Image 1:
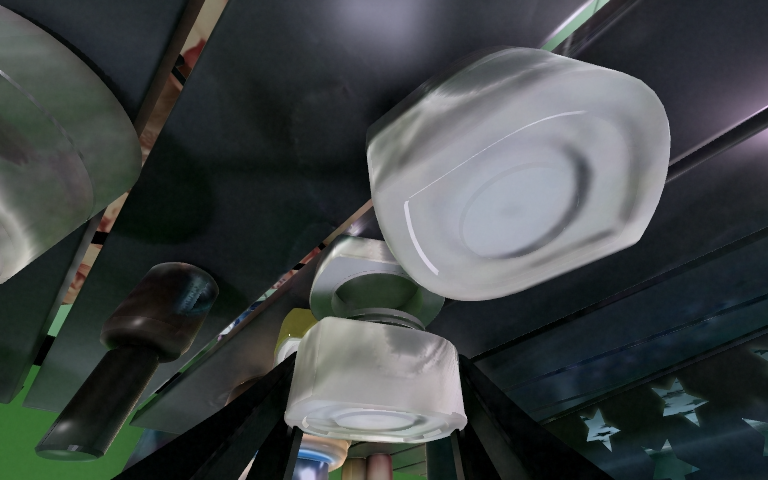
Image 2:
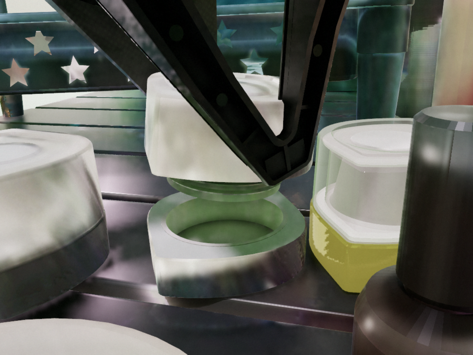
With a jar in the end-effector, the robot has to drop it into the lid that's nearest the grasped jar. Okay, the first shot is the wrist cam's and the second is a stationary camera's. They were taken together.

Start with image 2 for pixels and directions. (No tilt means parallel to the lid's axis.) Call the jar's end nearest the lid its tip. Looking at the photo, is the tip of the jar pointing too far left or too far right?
It's pointing too far left.
